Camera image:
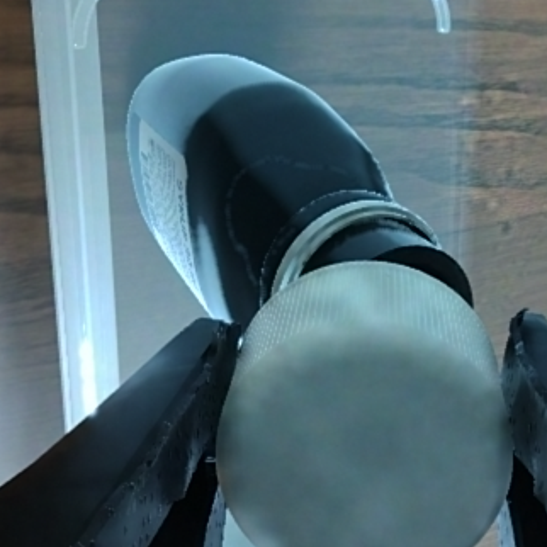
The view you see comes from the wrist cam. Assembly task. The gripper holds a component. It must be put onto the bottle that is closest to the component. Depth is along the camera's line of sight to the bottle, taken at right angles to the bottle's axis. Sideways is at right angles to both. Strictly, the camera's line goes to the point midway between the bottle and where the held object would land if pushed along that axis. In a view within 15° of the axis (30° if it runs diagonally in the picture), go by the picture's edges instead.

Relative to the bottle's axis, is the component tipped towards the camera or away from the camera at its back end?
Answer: towards

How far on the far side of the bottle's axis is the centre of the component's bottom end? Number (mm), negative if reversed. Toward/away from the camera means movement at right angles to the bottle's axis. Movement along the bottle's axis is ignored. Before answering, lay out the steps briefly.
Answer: Leading end at (366, 383), bottle at (403, 328)
Gap along the axis ≈ 18.0 mm
Pushed straight on, it lands at (305, 318)
Its miss has a component of 79.3 px towards the camera
Scale that way ≈ 5.95 px/mm
Offset = 79.3 / 5.95 = 13.3 mm
So: -13.3

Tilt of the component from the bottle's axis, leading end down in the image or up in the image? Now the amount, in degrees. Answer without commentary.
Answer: 19° up

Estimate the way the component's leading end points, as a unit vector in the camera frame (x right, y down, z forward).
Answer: [0.00, -0.23, 0.97]

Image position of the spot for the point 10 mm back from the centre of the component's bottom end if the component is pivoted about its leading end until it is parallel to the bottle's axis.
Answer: (410, 430)
